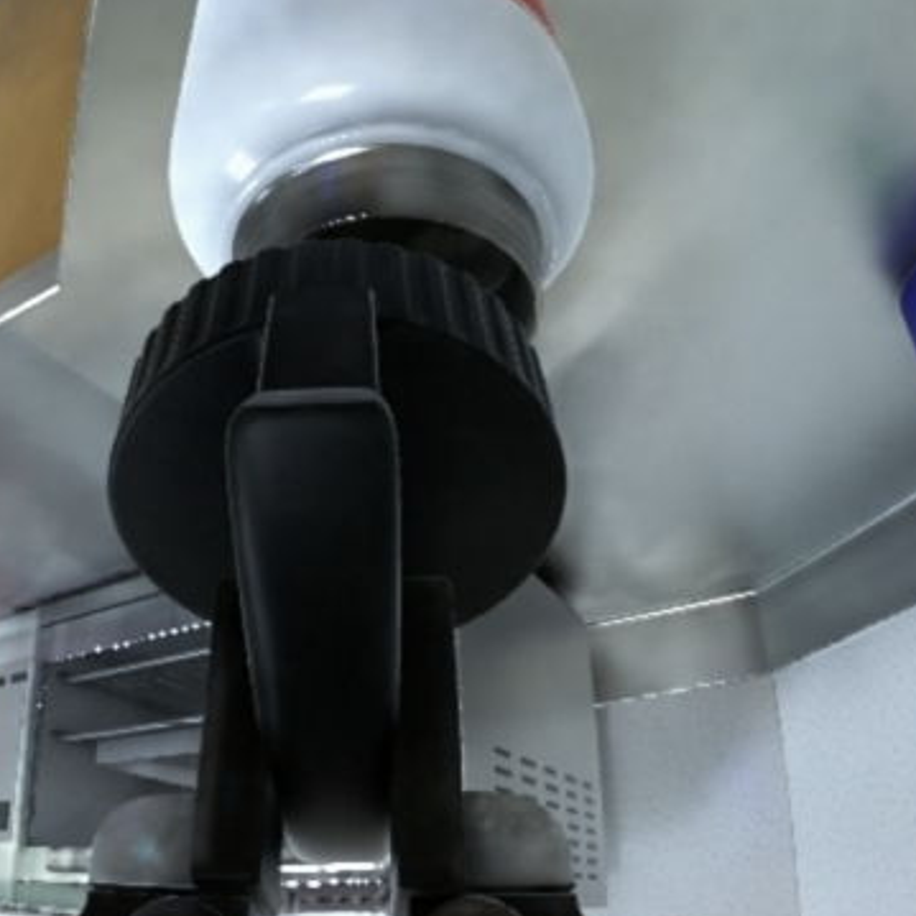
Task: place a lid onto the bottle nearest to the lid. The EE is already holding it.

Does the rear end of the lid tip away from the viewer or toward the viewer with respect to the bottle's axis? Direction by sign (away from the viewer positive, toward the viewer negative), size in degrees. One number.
-18
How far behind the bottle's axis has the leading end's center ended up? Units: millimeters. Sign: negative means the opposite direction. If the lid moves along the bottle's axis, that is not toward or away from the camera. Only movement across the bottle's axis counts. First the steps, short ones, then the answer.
Leading end at (337,426), bottle at (391,323)
Gap along the axis ≈ 26.6 mm
Pushed straight on, it lands at (336,303)
Its miss has a component of 21.5 px toward the viewer
Scale that way ≈ 3.49 px/mm
Offset = 21.5 / 3.49 = 6.2 mm
Final answer: -6.2
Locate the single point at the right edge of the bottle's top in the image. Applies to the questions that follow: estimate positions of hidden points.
(544,321)
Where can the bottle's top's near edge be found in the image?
(391,210)
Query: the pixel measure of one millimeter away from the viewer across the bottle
3.4
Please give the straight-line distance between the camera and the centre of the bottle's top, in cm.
16.5 cm
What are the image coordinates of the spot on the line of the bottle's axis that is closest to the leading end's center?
(398,444)
